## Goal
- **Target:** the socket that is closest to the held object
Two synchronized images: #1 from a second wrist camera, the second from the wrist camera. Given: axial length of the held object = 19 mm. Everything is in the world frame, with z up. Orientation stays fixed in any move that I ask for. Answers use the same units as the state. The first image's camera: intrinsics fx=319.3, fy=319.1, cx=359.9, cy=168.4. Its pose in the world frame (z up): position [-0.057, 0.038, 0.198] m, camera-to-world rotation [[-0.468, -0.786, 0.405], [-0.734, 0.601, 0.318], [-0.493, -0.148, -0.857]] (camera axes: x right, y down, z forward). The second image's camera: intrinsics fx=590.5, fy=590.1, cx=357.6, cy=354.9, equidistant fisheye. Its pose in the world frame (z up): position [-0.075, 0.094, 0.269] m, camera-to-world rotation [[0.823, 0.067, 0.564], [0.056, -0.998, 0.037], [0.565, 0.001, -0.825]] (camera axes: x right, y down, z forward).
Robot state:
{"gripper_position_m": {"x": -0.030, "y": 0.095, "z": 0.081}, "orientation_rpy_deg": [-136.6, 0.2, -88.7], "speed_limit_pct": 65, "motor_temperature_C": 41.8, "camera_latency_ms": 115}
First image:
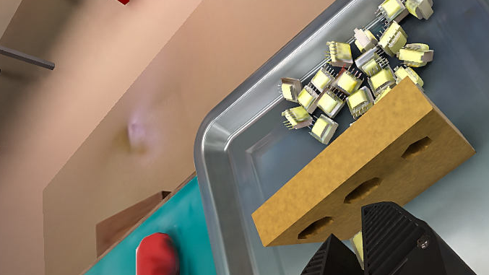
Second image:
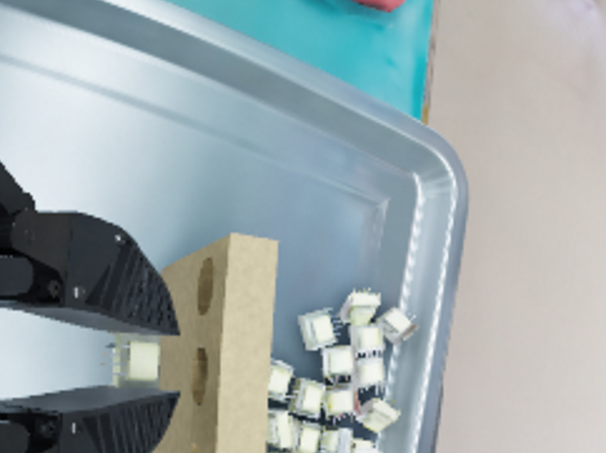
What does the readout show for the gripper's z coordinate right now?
0.081

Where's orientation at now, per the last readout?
[-136.6, 0.2, -88.7]
